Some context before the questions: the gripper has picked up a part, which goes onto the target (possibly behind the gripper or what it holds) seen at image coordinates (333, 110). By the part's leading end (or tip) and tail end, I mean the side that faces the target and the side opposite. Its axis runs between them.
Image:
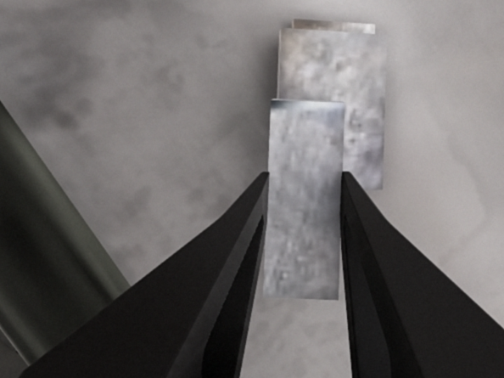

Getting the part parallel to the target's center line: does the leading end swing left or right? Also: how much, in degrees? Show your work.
Leading end at [304, 190]
10 mm back along its center line: [304, 201]
If it were straight, that would be at [309, 201]
The difference has a component of 4.8 px left
At about 2.65 px/mm, that's 4.8 / 2.65 = 1.8 mm
Its tail end leans asin(1.8 / 10) = 10° that way, so its leading end points right
Final answer: 10 deg left

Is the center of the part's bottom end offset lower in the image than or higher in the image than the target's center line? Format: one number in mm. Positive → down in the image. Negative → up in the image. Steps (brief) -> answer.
Leading end at [304, 190], target at [333, 110]
Gap along the axis ≈ 10.7 mm
Pushed straight on, it lands at [300, 181]
Its miss has a component of 68.7 px down in the image
Scale that way ≈ 2.23 px/mm
Offset = 68.7 / 2.23 = 30.8 mm
Final answer: 30.8
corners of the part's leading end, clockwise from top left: [273, 98], [342, 101], [336, 284], [266, 281]
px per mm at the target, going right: 2.1
